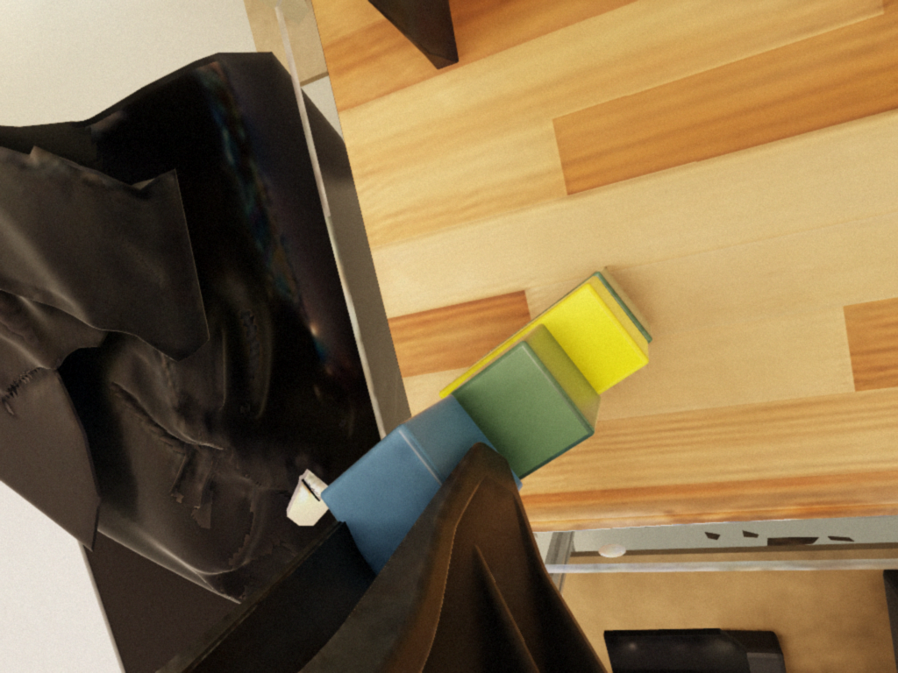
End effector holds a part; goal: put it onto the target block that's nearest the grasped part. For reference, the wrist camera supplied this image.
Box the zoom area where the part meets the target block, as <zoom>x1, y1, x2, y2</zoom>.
<zoom>270, 270, 660, 660</zoom>
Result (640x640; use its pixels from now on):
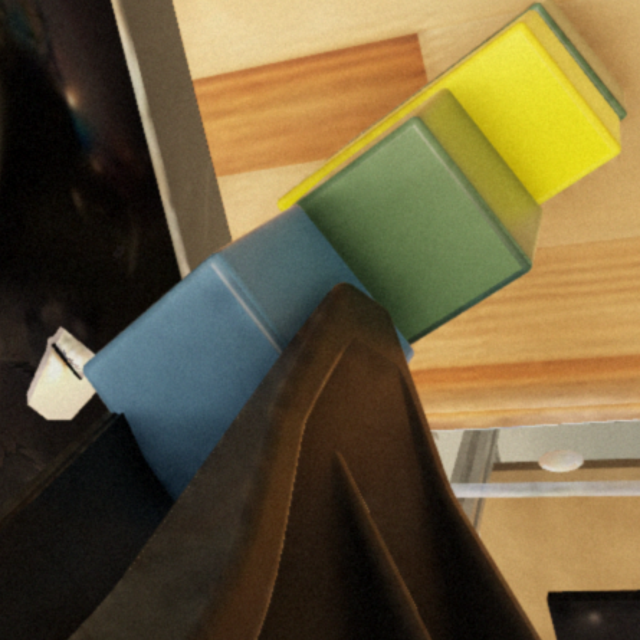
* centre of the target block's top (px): (399, 243)
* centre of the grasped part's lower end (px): (293, 325)
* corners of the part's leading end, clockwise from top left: (180, 302), (299, 200), (419, 351), (287, 445)
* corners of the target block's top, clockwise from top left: (274, 218), (415, 114), (536, 270), (385, 363)
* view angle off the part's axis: 30.9°
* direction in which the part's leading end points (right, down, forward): [0.38, -0.13, 0.91]
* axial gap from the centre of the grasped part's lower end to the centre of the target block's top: 4 mm
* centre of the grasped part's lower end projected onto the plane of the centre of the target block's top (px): (301, 315)
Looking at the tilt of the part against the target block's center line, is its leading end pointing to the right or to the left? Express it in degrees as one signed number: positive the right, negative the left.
3.6
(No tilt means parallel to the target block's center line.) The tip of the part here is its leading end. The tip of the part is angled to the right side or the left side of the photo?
It is angled to the right side.
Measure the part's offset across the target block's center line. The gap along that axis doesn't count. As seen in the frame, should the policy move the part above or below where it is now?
Above
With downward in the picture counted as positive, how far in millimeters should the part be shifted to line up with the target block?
-14 mm
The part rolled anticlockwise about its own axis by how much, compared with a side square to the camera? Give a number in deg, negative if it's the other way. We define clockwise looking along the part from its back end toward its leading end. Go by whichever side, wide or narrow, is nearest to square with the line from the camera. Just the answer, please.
-4.1
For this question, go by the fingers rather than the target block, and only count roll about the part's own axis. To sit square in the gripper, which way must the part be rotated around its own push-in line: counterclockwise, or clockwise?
It must be rotated clockwise, by 13.1 degrees.
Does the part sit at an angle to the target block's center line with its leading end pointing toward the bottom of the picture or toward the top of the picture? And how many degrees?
down, 3.3°
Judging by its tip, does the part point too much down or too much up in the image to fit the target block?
down
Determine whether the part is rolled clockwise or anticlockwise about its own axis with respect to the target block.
anticlockwise
